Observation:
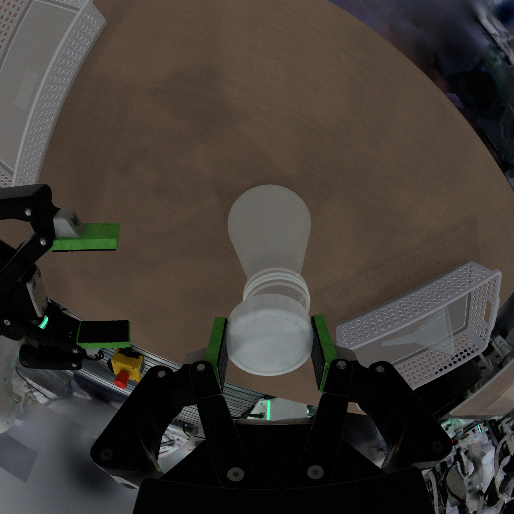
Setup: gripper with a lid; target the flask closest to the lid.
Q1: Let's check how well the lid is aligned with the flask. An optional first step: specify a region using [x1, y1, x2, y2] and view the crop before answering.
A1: [170, 220, 330, 380]
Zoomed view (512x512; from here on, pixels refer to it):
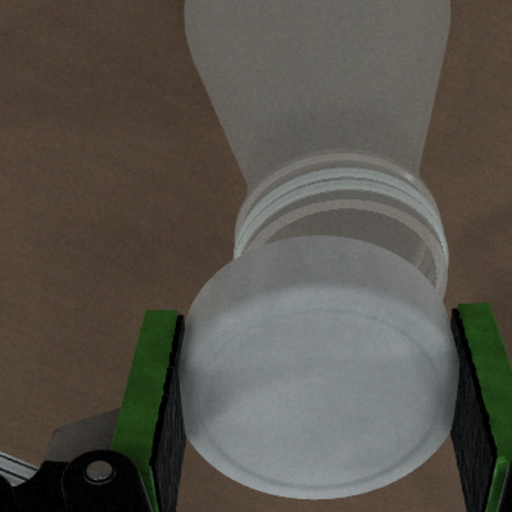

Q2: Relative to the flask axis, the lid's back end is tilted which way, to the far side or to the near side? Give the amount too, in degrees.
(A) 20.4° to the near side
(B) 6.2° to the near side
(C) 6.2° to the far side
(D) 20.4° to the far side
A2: B

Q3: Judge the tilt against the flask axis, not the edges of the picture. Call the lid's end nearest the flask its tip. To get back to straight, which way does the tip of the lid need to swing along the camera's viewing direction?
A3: Toward the camera

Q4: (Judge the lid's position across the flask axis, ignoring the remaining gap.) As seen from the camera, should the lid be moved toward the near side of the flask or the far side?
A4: near

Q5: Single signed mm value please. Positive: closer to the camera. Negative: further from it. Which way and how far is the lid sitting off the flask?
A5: -3

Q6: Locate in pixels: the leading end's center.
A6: (317, 347)

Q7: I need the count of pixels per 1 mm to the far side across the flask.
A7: 3.5

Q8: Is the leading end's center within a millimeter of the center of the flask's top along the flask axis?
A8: no

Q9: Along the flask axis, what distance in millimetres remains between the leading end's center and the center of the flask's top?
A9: 14 mm

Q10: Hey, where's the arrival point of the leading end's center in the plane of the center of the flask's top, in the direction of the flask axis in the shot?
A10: (315, 300)

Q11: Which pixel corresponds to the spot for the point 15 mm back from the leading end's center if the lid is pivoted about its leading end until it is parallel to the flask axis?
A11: (319, 401)

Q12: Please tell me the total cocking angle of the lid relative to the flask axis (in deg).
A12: 6.2°
